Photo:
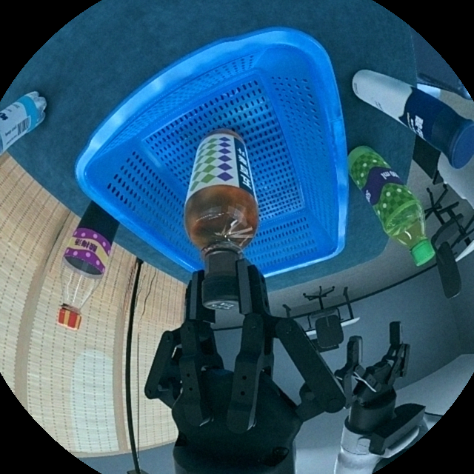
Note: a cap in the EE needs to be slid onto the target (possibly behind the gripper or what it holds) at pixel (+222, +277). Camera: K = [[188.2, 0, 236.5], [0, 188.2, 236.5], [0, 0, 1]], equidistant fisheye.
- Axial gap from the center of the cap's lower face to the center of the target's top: 3.0 mm
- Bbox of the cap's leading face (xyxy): [202, 274, 244, 290]
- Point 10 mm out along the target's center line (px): [222, 291]

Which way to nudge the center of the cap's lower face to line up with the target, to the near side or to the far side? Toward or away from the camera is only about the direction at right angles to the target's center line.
Near side

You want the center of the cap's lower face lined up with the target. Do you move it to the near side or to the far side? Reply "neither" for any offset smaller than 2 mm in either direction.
Near side

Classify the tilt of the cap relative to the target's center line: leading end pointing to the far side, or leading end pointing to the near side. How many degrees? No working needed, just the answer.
Near side, 1°
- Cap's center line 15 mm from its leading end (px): [224, 303]
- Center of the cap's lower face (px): [223, 283]
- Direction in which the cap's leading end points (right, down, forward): [-0.06, -0.82, 0.57]
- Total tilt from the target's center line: 1°
